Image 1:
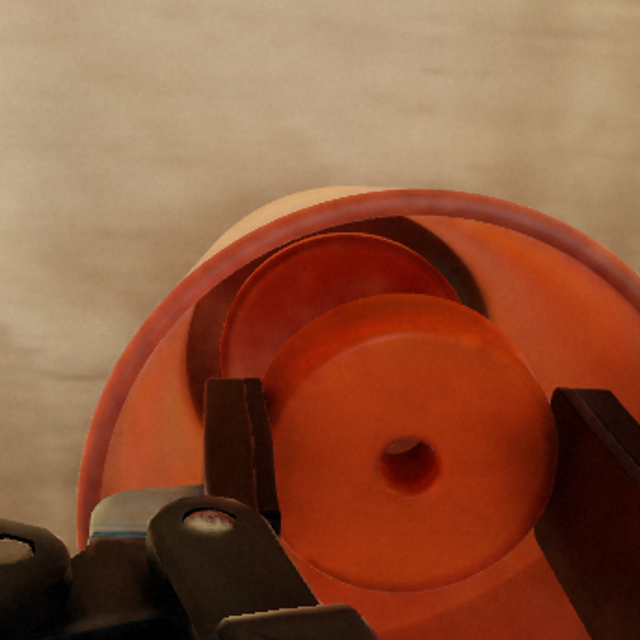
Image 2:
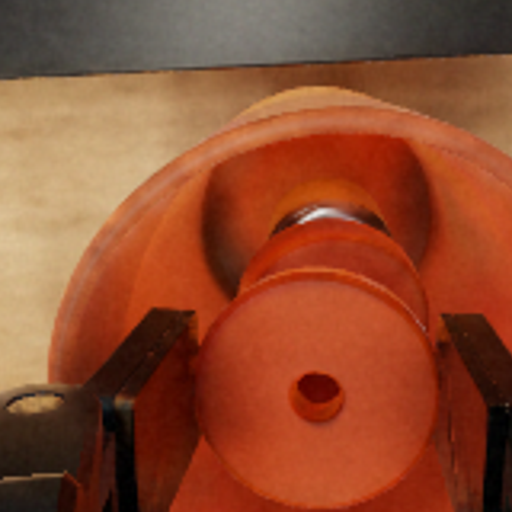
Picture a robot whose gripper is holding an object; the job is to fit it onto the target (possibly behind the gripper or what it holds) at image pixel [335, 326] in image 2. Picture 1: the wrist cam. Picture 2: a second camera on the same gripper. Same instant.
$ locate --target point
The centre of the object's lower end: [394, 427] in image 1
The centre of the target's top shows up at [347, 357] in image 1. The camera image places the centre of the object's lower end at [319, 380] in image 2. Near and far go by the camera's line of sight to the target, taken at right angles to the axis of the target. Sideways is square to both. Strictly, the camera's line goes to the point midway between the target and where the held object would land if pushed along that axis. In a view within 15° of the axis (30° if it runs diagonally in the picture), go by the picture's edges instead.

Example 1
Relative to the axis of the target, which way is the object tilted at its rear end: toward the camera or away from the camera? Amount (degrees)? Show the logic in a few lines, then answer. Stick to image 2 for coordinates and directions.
If it were straight, the object would be seen about 27° from end-on
It's seen about 20° from end-on
Its rear end leans 27 - 20 = 7° toward the camera, so its leading end points away from the camera
So: Toward, 7°
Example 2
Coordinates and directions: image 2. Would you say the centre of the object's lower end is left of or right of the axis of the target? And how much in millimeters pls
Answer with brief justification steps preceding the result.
Leading end at [319, 380], target at [335, 326]
Gap along the axis ≈ 26.7 mm
Pushed straight on, it lands at [315, 317]
Its miss has a component of 18.9 px left
Scale that way ≈ 5.18 px/mm
Offset = 18.9 / 5.18 = 3.6 mm
So: Left, 3.6 mm
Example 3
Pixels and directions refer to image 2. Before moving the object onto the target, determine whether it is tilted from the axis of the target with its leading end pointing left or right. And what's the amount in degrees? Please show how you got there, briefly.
Leading end at [319, 380]
10 mm back along its center line: [318, 403]
If it were straight, that would be at [321, 410]
The difference has a component of 2.5 px left
At about 6.76 px/mm, that's 2.5 / 6.76 = 0.4 mm
Its rear end leans asin(0.4 / 10) = 2° that way, so its leading end points right
So: Right, 2°
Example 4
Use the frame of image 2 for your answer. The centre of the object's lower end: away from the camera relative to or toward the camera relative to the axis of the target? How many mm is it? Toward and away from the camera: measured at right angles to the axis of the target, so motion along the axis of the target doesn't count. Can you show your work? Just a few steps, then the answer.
Image 2: leading end at [319, 380], target at [335, 326]
Image 1: leading end at [394, 427], target at [347, 357]
Let g be the gap along the axis, d the offset away from image 2's camera, and s the offset to the right in image 2
s ≈ -3.6 mm
In image 2 it looks 8.2 mm out along the axis: 0.39 g + 0.92 d + 0.03 s = 8.2
In image 1 it looks 10.5 mm out along the axis: 0.28 g - 0.93 d - 0.26 s = 10.5
Solving: g = 26.6 mm, d = -2.3 mm
So: Toward, 2.3 mm
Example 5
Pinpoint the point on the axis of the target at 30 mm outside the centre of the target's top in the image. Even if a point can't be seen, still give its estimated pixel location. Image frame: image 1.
[368, 419]
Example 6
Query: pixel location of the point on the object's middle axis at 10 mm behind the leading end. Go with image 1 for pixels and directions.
[408, 463]
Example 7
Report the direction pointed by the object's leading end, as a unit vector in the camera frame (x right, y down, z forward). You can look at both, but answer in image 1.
[-0.02, -0.36, 0.93]
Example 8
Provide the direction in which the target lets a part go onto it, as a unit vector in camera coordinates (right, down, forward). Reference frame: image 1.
[0.03, -0.24, 0.97]
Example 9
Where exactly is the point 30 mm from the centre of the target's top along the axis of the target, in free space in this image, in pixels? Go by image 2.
[344, 400]
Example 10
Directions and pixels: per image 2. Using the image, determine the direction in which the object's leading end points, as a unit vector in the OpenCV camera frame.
[0.00, -0.28, 0.96]
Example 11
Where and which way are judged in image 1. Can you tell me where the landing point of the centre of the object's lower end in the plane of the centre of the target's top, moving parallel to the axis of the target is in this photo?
[372, 371]
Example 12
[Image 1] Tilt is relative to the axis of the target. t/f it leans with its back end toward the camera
false
